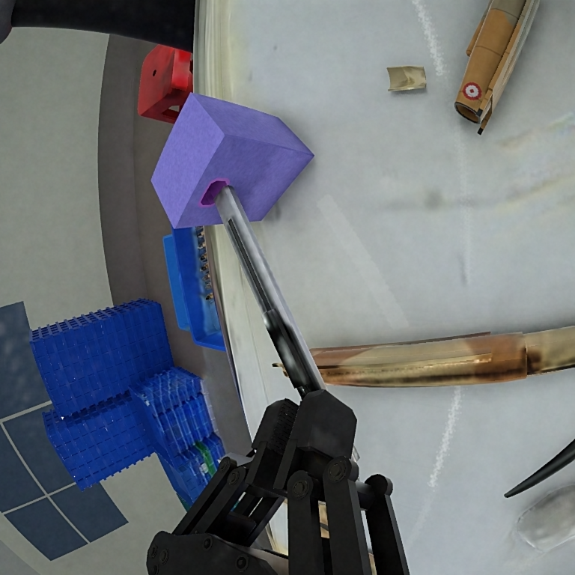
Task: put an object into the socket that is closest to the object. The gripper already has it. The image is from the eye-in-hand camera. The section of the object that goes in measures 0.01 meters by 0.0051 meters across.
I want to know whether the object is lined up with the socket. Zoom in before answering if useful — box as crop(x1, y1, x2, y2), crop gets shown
crop(170, 160, 290, 280)
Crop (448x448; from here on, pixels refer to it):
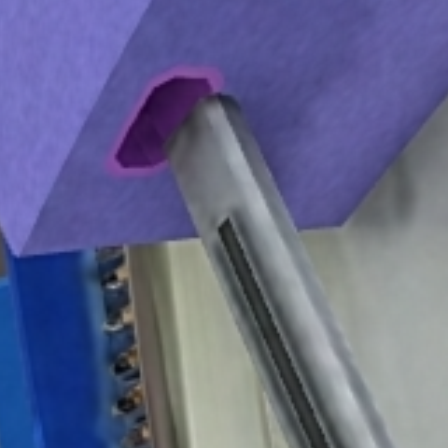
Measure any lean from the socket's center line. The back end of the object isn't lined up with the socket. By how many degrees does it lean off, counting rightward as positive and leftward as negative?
-8°
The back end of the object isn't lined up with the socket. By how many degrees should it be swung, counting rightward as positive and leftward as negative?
+8°
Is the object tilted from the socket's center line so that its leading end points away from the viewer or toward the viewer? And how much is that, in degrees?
toward, 1°
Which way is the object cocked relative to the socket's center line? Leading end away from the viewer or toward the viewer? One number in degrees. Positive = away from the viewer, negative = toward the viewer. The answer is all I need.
-1
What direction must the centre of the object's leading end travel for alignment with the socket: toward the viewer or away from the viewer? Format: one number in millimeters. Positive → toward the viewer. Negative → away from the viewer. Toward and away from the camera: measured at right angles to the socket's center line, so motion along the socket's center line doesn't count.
3.0
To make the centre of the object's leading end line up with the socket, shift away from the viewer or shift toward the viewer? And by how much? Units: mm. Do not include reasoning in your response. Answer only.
toward, 3.0 mm
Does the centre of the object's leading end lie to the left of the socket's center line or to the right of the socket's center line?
right
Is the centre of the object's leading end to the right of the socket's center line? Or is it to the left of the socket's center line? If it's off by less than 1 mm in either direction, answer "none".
right
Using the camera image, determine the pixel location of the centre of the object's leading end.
(199, 125)
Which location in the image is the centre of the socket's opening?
(163, 123)
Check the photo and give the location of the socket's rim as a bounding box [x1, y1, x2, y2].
[115, 76, 213, 167]
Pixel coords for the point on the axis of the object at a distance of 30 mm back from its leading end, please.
(305, 367)
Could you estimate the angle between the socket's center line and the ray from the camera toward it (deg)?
54°
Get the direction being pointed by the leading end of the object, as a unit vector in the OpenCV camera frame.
[-0.42, -0.89, 0.19]
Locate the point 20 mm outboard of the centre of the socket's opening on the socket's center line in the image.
(253, 266)
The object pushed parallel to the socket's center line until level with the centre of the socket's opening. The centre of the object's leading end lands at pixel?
(196, 121)
